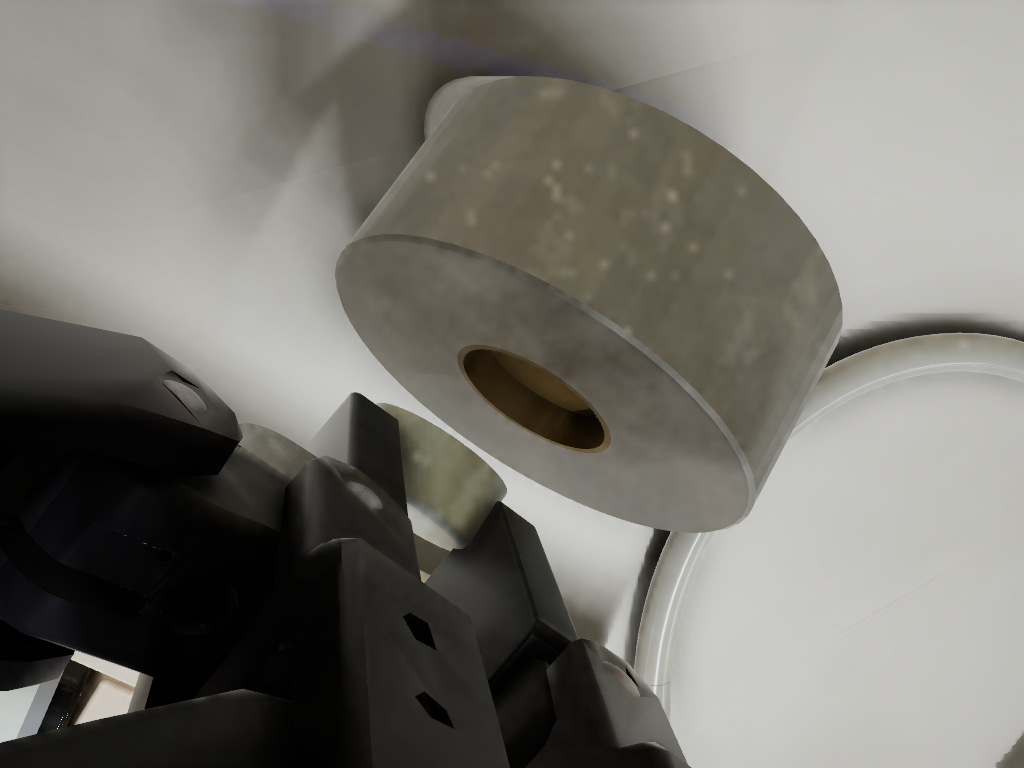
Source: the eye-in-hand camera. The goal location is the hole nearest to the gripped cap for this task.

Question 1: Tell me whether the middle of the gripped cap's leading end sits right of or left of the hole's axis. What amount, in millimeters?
7.4 mm left
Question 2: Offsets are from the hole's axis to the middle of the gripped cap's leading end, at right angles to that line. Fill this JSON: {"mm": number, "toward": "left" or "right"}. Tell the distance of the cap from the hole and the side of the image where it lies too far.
{"mm": 7.4, "toward": "left"}
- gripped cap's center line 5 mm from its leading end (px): x=419, y=479
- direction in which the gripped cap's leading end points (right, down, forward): [0.53, -0.80, 0.30]
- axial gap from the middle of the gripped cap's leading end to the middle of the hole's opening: 17.4 mm
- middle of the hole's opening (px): x=532, y=400
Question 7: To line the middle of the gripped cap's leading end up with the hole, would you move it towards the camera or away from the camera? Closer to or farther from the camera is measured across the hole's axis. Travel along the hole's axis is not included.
away
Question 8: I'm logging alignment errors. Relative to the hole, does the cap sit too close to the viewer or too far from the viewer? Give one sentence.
It sits too close to the viewer.
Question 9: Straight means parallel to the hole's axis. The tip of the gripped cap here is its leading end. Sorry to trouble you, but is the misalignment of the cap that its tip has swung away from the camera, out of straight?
No
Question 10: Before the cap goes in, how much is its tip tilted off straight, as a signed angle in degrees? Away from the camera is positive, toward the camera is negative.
-3°
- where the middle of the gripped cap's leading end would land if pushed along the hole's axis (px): x=504, y=350
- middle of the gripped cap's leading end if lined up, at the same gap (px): x=473, y=495
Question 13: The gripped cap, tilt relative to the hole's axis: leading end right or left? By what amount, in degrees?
1° right
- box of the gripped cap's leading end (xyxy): [373, 402, 507, 495]
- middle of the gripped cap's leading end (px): x=440, y=449
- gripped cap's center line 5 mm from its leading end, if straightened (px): x=420, y=479
